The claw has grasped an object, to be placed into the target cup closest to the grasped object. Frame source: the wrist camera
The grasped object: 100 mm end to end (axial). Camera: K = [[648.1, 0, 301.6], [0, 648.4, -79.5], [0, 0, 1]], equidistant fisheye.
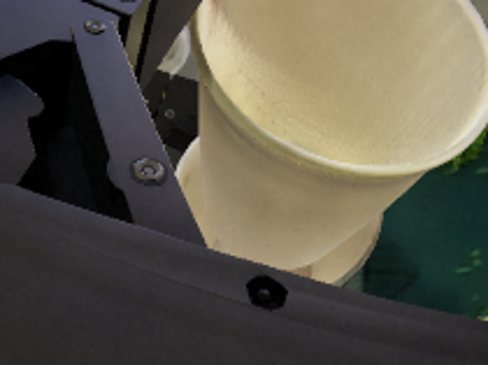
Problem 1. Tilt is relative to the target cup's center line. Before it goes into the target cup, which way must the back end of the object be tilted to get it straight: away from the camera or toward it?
The back end must be tilted 5° toward the camera.
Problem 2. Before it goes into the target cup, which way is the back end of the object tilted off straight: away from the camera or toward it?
The back end is tilted 5° away from the camera.
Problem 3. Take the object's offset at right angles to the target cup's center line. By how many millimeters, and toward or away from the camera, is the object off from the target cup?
4.1 mm toward the camera.
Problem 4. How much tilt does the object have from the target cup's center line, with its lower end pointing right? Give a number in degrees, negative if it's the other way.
-4
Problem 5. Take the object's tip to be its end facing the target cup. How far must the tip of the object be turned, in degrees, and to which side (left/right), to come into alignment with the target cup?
4 degrees, right
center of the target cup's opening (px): (278, 198)
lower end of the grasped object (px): (275, 204)
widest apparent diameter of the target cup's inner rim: 203 px
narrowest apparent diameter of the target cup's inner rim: 181 px
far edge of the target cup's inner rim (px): (301, 115)
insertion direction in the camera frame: [-0.13, 0.72, 0.68]
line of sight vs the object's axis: 28°
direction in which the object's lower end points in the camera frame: [-0.22, 0.76, 0.62]
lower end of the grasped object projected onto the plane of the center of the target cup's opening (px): (274, 208)
